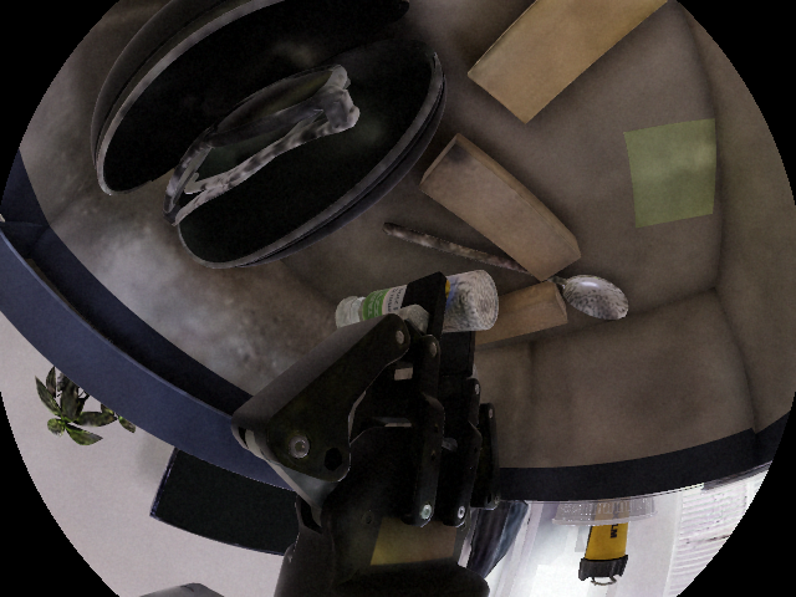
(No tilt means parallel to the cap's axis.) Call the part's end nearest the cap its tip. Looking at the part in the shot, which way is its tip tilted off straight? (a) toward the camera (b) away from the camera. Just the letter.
b
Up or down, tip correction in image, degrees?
Down 9°
